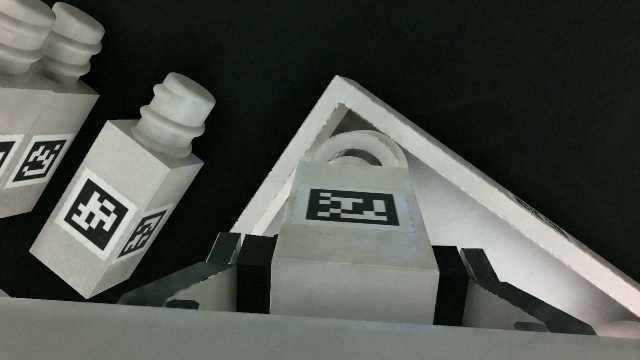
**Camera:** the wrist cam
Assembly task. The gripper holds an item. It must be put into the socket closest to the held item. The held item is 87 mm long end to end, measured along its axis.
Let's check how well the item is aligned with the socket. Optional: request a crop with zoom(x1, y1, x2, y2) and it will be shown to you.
zoom(210, 120, 450, 360)
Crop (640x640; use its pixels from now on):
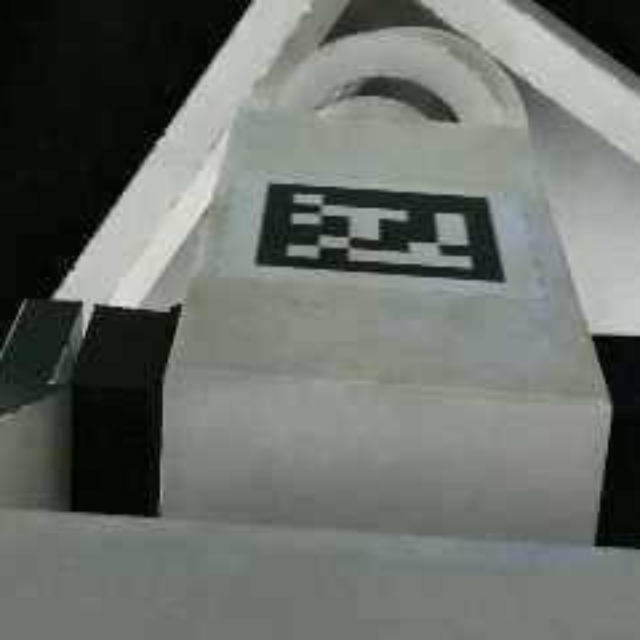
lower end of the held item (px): (369, 173)
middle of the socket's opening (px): (389, 171)
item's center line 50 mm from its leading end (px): (370, 350)
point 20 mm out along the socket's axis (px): (359, 191)
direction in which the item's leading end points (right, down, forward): [0.04, -0.31, 0.95]
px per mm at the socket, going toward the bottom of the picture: 8.1

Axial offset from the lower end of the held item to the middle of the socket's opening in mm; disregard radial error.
Hard to tell from nearly end-on: about 0 to 17 mm. A side view would help.
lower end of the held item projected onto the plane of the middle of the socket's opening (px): (376, 169)
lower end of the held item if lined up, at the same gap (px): (382, 175)

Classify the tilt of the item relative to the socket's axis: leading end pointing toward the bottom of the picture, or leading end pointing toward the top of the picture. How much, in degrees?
up, 12°

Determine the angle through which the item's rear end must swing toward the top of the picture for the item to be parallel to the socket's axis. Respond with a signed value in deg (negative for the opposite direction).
12

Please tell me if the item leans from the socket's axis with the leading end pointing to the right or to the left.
left

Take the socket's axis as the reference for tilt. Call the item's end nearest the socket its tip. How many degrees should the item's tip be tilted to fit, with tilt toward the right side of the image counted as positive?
10°
